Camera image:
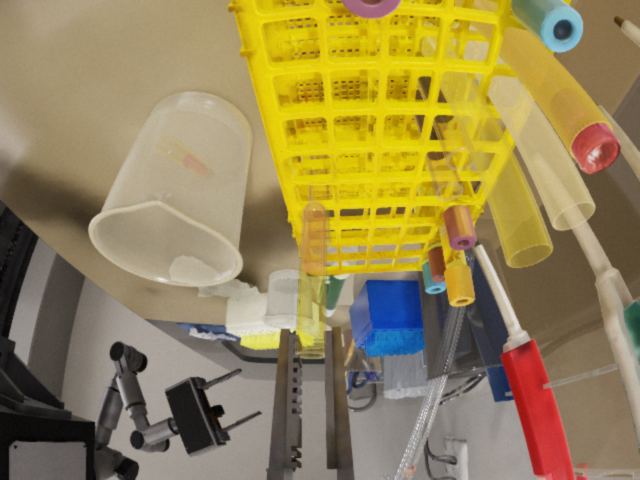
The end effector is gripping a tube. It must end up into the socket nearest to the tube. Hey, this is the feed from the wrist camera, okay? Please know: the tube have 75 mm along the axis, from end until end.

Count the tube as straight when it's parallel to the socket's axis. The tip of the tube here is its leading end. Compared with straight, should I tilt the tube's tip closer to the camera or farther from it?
Closer to the camera.
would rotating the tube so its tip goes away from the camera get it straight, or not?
no
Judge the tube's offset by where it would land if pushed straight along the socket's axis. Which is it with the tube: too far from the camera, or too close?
Too far from the camera, 3 mm.
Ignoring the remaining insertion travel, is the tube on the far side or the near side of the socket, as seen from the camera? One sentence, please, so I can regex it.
It is on the far side.
